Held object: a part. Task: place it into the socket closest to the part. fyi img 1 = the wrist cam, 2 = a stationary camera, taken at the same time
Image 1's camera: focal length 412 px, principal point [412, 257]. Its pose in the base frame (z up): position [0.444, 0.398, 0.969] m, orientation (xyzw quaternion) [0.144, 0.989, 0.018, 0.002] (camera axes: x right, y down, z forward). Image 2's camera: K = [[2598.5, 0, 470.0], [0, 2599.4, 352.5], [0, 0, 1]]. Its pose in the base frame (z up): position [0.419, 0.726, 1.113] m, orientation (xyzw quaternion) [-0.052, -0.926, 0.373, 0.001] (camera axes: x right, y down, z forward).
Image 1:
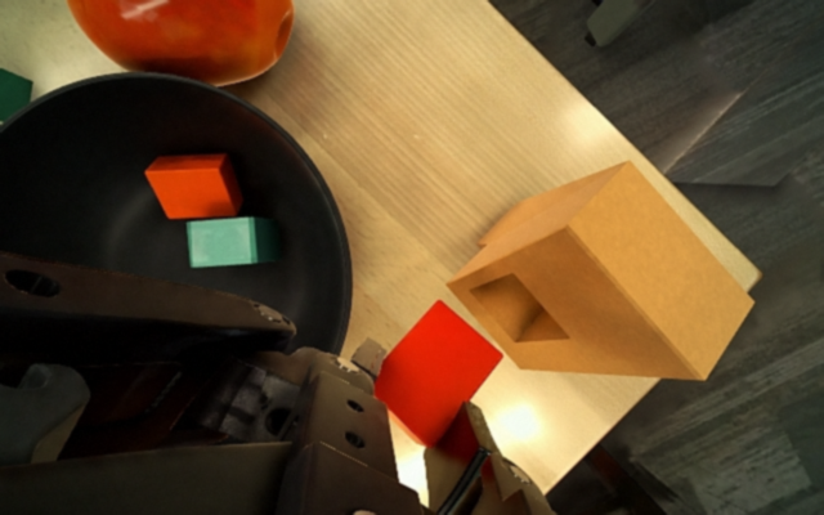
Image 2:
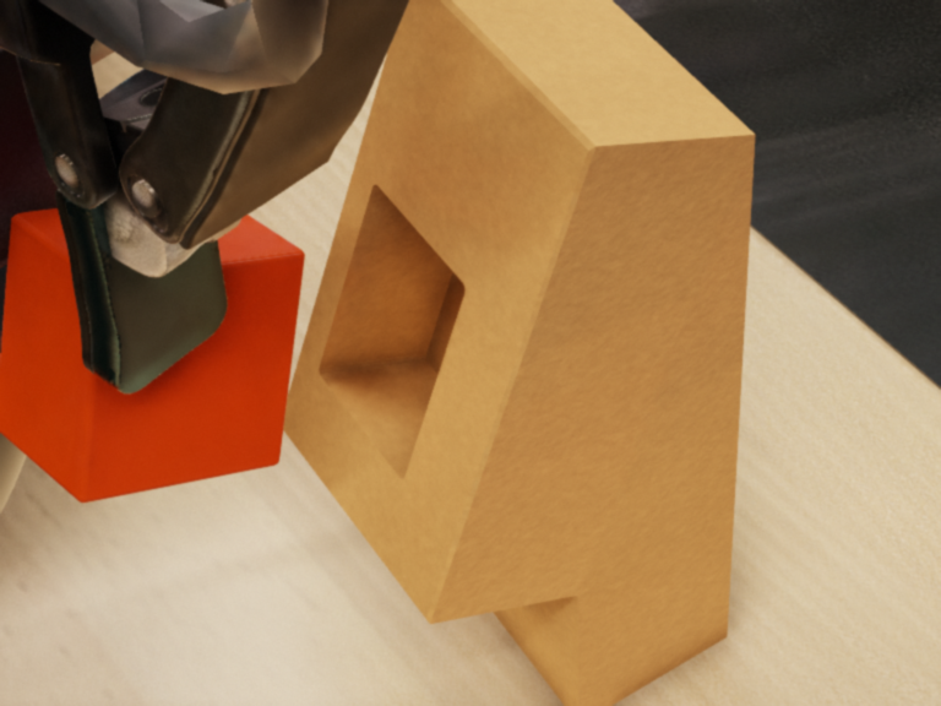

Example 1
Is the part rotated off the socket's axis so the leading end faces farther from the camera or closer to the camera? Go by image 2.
Farther

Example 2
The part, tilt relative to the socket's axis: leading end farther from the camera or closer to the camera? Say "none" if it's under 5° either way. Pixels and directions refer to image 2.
none

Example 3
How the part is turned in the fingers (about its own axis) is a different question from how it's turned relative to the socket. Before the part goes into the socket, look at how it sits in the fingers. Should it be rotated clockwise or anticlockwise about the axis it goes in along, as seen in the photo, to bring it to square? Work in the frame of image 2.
It should be rotated clockwise.

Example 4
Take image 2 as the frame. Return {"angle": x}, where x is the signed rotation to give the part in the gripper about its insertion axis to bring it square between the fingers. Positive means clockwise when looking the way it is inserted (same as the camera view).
{"angle": 7}

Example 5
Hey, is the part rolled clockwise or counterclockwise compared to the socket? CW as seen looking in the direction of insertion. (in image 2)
Counterclockwise

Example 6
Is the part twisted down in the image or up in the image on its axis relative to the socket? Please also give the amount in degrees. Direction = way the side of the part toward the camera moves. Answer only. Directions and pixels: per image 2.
13° up

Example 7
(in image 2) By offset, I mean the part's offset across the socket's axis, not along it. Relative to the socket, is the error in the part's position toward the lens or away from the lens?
Away from the lens

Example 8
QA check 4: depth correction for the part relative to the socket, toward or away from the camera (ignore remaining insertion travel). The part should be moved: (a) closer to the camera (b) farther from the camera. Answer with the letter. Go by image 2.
a

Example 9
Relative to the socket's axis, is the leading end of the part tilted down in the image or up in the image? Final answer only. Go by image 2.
Up

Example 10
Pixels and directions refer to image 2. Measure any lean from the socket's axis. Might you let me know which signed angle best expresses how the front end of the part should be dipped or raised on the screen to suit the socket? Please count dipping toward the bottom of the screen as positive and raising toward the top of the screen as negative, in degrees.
+2°
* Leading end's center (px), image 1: [460, 337]
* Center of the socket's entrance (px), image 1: [513, 311]
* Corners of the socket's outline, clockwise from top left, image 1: [468, 290], [512, 272], [571, 338], [514, 342]
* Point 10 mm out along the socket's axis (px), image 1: [496, 329]
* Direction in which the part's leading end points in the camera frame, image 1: [0.66, -0.67, 0.35]
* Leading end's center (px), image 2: [246, 326]
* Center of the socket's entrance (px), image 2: [388, 332]
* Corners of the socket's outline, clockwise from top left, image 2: [374, 181], [466, 287], [403, 481], [317, 373]
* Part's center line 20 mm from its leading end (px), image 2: [137, 343]
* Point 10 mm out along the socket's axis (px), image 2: [335, 338]
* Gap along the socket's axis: 22.0 mm
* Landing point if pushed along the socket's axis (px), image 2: [363, 313]
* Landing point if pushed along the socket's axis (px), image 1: [498, 297]

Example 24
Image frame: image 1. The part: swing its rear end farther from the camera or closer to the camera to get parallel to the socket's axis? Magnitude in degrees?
1° closer

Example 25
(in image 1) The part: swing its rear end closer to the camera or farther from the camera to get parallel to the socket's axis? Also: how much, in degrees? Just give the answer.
1° closer
